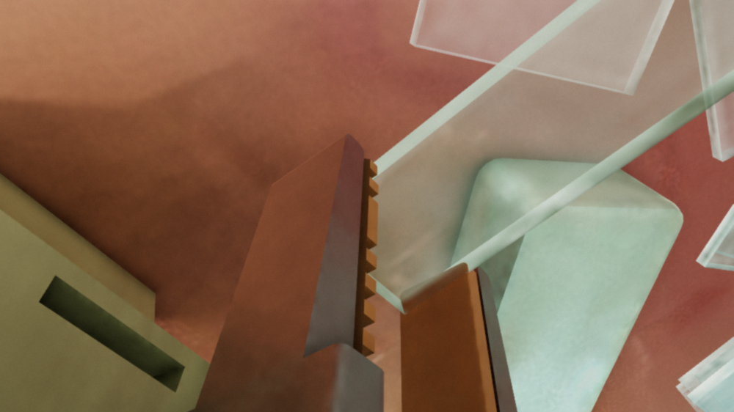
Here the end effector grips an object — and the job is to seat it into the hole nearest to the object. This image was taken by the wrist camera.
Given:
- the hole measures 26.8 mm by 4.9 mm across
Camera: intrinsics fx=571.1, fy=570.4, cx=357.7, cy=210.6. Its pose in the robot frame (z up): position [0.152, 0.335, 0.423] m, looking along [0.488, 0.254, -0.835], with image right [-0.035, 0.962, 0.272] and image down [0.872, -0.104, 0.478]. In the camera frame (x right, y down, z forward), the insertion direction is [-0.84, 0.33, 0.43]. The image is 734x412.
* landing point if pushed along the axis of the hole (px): [216, 318]
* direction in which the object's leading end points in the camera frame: [-0.76, 0.59, 0.28]
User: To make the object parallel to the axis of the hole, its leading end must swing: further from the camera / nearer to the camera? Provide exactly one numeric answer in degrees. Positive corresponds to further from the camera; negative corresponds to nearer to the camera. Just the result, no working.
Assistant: 7
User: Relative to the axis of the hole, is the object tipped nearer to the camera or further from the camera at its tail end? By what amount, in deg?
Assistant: further, 7 degrees
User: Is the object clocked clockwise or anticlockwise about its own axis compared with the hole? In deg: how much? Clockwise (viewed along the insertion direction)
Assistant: anticlockwise, 1 degree
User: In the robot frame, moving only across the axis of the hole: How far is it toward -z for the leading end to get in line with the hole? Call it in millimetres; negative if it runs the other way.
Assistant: -13.1
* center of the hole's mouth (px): [119, 337]
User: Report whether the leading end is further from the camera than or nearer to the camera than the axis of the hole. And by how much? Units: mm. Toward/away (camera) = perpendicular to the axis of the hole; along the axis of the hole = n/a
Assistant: further, 21.8 mm
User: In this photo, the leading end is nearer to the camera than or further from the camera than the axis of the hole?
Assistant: further
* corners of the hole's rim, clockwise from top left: [55, 275], [184, 366], [175, 392], [38, 301]
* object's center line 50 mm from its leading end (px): [626, 70]
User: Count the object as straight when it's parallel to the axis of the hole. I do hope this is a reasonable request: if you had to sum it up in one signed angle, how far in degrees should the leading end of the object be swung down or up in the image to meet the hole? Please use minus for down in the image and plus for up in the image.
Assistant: +16°
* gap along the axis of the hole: 31.7 mm
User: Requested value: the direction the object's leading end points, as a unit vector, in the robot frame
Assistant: [0.68, -0.72, -0.16]
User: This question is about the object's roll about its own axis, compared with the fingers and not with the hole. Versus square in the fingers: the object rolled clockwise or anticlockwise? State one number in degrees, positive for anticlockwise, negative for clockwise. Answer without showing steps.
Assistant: 1
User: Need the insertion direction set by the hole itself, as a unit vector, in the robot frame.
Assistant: [0.53, -0.73, -0.43]
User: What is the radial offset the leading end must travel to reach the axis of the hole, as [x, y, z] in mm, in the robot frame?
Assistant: [-9.7, -14.7, 13.1]
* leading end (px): [357, 269]
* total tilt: 18 degrees
